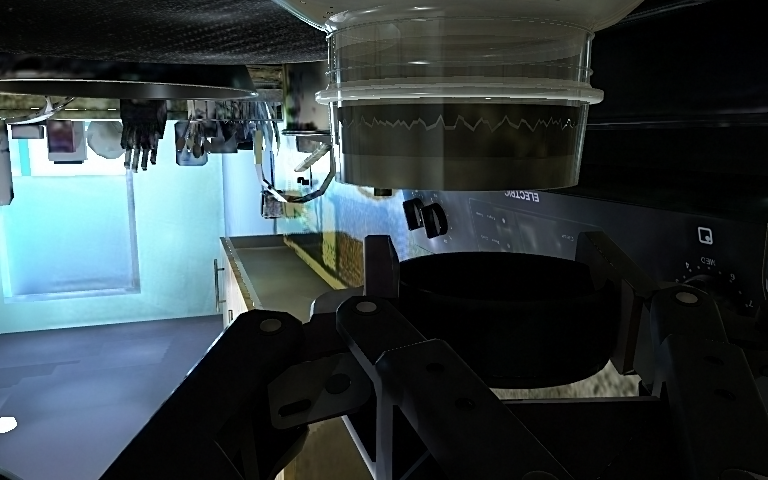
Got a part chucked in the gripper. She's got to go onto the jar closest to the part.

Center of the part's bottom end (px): (497, 272)
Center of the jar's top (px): (453, 180)
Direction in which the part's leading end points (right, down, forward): [0.00, -0.98, -0.17]
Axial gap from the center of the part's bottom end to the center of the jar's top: 25 mm
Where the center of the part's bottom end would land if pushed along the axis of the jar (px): (500, 173)
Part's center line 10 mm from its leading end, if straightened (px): (495, 311)
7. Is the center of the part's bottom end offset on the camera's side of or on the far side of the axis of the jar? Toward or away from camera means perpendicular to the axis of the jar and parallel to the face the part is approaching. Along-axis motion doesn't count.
Far side
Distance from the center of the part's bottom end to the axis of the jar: 27 mm
